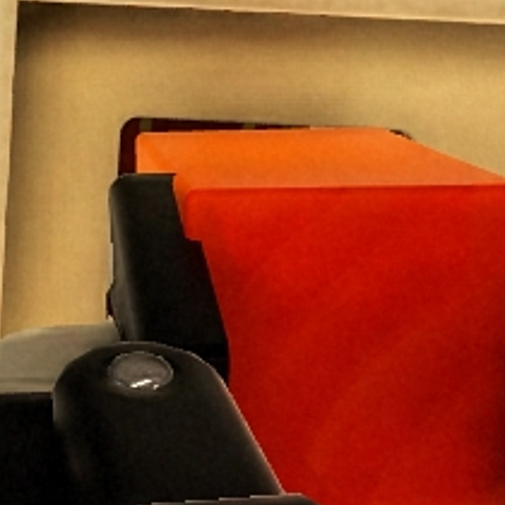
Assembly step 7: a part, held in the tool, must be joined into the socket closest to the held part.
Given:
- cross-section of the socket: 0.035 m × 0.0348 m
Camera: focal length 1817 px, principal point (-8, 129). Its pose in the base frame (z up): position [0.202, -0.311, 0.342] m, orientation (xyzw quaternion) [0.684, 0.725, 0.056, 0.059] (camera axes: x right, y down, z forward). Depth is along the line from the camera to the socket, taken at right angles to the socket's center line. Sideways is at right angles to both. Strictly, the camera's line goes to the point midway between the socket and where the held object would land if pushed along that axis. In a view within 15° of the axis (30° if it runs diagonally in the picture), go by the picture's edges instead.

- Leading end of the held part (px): (262, 253)
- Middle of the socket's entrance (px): (257, 267)
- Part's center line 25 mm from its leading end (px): (295, 288)
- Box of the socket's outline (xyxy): [102, 115, 415, 415]
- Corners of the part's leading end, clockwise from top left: (134, 132), (384, 124), (389, 372), (141, 380)
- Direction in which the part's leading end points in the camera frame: [0.01, -0.08, 1.00]
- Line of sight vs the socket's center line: 16°
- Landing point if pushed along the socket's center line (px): (255, 240)
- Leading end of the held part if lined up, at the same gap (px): (264, 280)
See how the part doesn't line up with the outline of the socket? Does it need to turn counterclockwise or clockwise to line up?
clockwise
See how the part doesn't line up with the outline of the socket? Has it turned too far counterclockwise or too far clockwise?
counterclockwise
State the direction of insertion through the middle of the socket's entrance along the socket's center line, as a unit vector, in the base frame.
[0.00, 0.00, -1.00]
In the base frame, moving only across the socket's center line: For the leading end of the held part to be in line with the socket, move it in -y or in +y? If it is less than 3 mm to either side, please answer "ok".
ok
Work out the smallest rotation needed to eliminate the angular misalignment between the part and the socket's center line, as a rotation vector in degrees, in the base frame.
[-1, 5, 0]
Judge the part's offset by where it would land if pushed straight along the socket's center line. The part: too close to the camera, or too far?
Too close
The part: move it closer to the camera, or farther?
Farther
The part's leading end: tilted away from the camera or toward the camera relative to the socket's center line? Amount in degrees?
4° away
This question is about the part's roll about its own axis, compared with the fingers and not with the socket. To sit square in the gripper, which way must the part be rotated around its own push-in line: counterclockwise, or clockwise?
It must be rotated clockwise, by 2 degrees.
